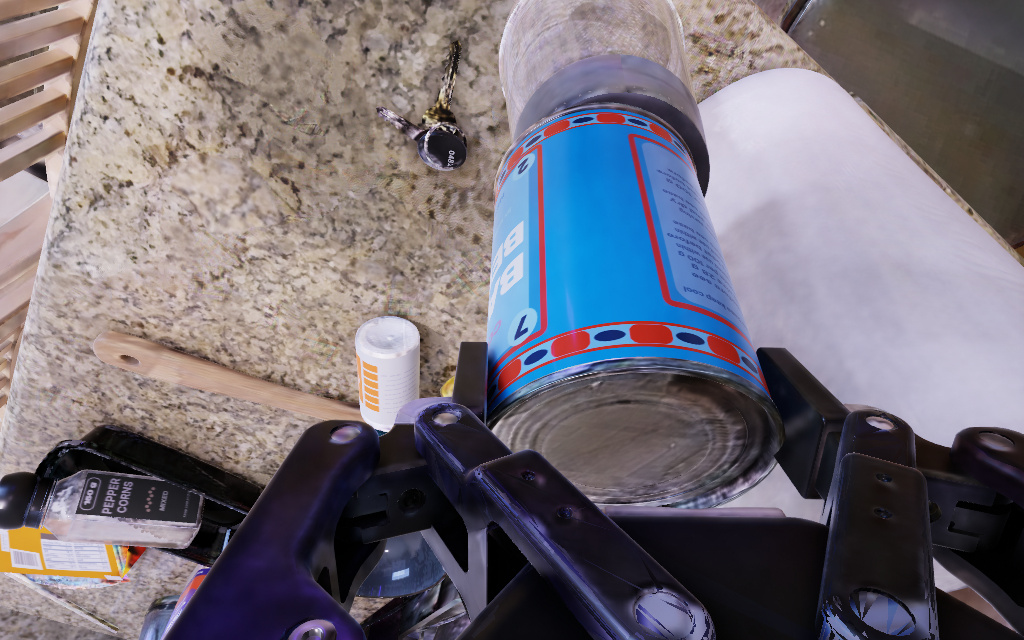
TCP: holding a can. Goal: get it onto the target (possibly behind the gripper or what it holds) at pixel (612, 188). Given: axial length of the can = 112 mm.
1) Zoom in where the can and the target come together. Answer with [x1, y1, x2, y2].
[310, 0, 840, 530]
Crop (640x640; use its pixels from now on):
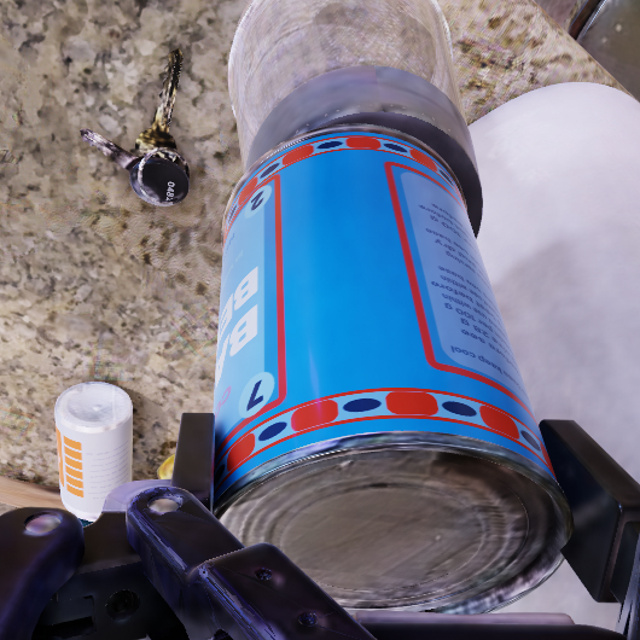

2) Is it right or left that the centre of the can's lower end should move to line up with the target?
Right

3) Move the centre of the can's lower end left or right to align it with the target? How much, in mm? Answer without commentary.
Right, 8 mm

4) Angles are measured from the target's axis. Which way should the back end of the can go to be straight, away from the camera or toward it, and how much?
Toward the camera, 6 degrees.

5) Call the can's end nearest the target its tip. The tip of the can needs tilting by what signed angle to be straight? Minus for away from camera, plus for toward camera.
-6°
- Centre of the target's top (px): [365, 227]
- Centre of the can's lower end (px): [342, 237]
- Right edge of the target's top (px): [484, 204]
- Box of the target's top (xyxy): [252, 112, 483, 320]
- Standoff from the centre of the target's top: 5 mm
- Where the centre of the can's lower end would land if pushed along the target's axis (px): [341, 229]
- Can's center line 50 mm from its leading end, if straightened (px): [354, 333]
